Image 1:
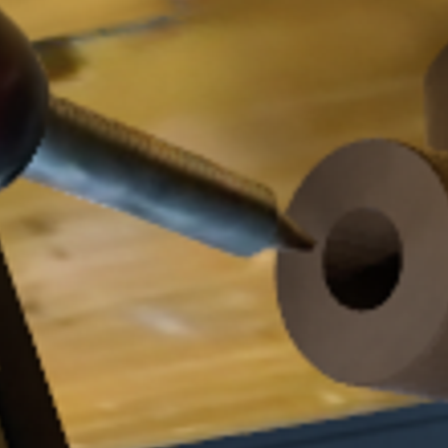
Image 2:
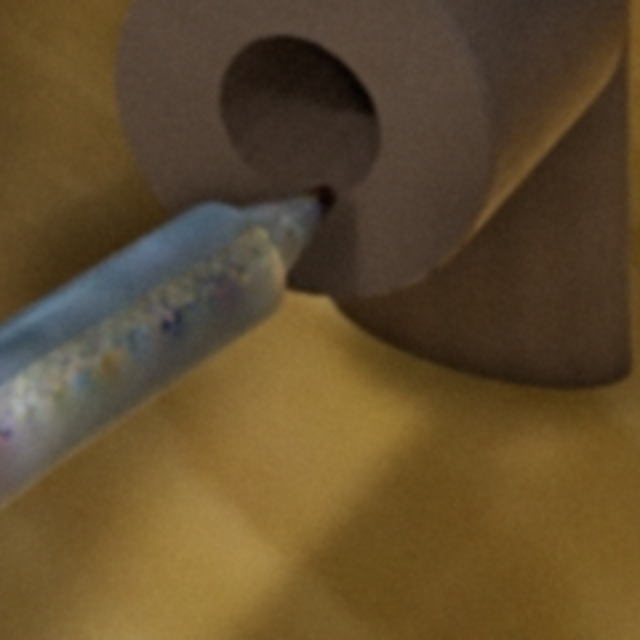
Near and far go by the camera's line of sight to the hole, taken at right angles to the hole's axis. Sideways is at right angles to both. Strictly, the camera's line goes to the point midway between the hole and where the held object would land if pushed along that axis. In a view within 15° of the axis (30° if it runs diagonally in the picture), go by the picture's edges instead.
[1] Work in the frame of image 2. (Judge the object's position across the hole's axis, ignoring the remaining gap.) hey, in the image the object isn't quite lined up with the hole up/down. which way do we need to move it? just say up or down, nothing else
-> up
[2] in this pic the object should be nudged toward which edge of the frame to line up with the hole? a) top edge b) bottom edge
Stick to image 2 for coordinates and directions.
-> a
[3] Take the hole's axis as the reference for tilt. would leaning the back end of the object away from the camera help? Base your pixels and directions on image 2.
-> no
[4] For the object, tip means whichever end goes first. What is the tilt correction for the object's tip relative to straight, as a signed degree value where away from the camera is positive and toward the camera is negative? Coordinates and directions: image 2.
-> +6°
